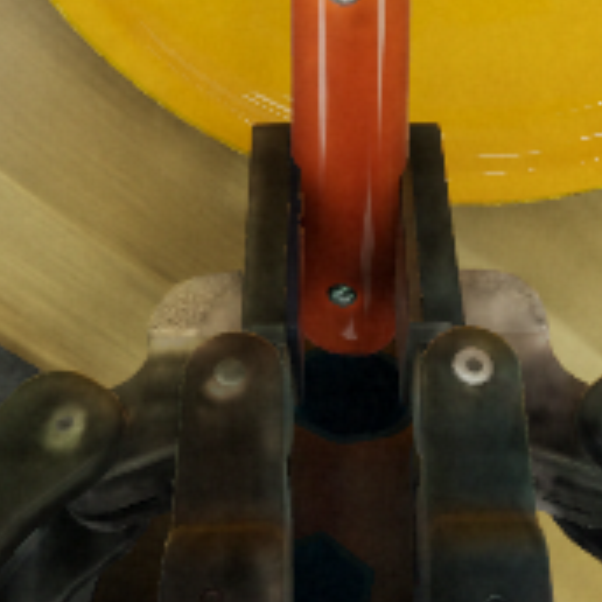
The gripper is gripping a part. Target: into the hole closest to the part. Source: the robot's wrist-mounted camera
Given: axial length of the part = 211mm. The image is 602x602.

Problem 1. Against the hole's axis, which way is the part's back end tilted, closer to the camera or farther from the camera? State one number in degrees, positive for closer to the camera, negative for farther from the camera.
-10
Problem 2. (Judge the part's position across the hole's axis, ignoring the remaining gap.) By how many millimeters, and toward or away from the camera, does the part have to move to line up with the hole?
7.7 mm toward the camera.
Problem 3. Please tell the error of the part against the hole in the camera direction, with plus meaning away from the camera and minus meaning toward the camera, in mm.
+7.7 mm
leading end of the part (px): (349, 343)
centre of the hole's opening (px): (349, 391)
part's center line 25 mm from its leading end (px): (348, 228)
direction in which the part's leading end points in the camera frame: [-0.02, 0.78, 0.62]
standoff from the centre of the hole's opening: 2.6 mm
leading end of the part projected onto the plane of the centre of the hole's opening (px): (349, 352)
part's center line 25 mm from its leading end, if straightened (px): (347, 247)
